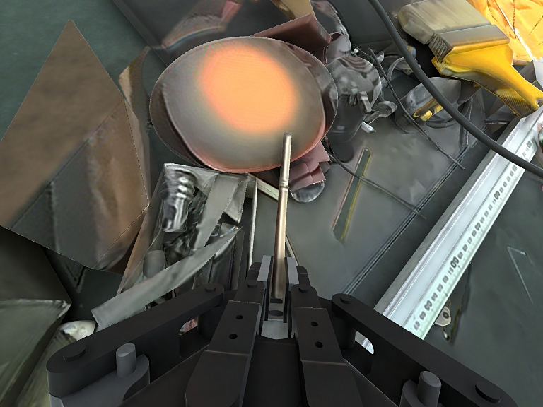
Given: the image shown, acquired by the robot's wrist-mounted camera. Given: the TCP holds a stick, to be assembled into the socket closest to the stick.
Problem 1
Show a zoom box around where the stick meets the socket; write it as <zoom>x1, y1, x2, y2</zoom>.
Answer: <zoom>240, 230, 340, 330</zoom>
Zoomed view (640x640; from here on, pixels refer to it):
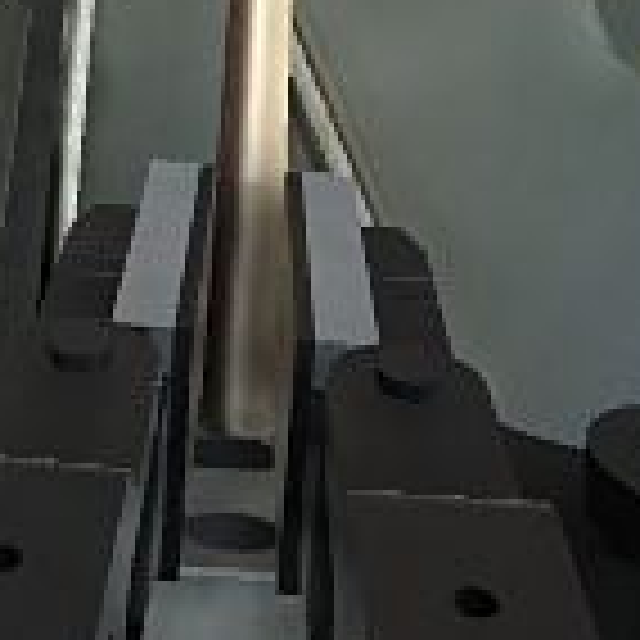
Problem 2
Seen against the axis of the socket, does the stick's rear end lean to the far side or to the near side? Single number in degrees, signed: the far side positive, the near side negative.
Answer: 4
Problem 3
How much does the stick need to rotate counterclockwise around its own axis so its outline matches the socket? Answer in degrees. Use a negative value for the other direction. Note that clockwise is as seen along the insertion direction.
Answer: -2
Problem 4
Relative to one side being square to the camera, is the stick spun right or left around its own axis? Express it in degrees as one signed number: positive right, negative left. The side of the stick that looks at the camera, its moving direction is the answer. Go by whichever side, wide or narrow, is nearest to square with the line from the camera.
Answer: 7
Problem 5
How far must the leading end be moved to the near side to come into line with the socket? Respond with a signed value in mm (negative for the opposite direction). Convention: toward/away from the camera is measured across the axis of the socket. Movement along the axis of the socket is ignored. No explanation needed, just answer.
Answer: -1.8
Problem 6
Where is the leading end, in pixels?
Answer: (237, 433)
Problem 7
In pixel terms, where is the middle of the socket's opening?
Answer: (219, 453)
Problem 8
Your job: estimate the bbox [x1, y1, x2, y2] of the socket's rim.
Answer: [161, 437, 279, 469]
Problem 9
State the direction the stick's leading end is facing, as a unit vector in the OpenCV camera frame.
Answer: [-0.07, 0.98, -0.17]
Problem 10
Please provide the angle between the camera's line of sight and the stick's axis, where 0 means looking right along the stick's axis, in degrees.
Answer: 78°
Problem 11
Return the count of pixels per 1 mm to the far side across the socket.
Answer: 3.1
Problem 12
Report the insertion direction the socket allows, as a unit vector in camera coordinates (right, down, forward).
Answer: [-0.07, 0.99, -0.10]
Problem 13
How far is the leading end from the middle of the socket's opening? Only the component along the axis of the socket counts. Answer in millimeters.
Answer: 2.7 mm
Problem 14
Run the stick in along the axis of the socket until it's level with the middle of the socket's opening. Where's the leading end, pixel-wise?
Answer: (235, 460)
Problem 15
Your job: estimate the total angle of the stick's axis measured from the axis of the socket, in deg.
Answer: 4°
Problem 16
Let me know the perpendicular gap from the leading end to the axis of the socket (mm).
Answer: 2.4 mm
